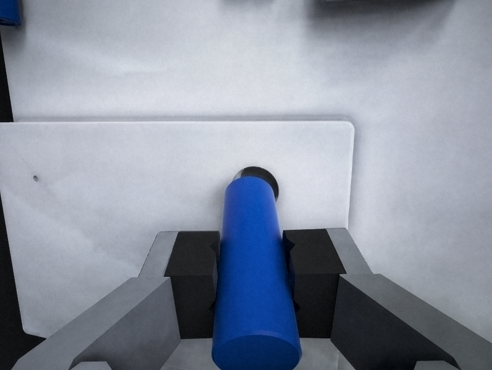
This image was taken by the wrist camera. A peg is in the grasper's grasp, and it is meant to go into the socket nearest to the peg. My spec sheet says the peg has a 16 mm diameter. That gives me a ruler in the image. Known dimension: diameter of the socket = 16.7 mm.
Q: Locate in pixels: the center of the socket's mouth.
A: (254, 190)

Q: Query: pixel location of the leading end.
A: (248, 196)

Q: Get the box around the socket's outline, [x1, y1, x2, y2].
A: [230, 166, 278, 213]

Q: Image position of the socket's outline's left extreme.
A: (230, 189)

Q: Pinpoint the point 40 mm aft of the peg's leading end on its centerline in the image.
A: (254, 311)

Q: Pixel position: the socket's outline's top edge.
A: (254, 166)

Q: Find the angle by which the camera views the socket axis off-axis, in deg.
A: 18 degrees

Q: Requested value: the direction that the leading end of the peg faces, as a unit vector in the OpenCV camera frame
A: [0.02, -0.51, 0.86]

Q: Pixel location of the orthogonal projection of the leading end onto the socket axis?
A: (249, 196)

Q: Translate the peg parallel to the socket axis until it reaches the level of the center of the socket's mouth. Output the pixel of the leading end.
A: (253, 190)

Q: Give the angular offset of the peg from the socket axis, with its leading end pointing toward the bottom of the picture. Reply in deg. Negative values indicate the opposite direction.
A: -20

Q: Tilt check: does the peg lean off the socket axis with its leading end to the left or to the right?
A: left

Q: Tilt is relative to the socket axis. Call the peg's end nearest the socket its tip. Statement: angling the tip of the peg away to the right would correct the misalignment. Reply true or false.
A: true
